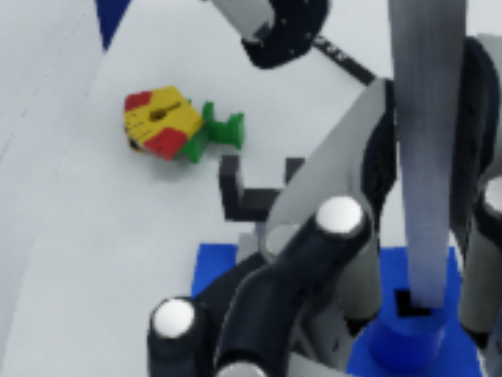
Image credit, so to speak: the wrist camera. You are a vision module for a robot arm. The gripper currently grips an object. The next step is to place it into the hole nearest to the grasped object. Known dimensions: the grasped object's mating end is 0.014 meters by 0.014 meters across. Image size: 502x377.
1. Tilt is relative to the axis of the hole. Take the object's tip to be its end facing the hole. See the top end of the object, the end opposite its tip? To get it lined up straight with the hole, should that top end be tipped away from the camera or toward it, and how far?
Away from the camera, 17 degrees.

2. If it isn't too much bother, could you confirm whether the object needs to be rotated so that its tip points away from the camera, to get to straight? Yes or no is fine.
No

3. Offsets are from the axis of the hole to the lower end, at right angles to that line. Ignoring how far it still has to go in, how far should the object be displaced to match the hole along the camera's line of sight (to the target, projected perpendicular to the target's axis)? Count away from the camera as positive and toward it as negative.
-3.8 mm

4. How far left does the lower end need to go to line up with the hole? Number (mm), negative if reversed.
5.4

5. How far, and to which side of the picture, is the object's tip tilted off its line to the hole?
5° to the right

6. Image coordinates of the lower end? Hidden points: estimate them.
(427,293)

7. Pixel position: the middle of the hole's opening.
(412,302)

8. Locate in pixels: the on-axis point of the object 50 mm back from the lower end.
(427,250)

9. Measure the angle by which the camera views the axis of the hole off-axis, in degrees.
34°

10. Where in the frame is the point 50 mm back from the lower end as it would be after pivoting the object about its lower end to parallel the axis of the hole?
(446,220)

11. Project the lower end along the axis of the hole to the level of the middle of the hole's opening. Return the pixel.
(426,298)
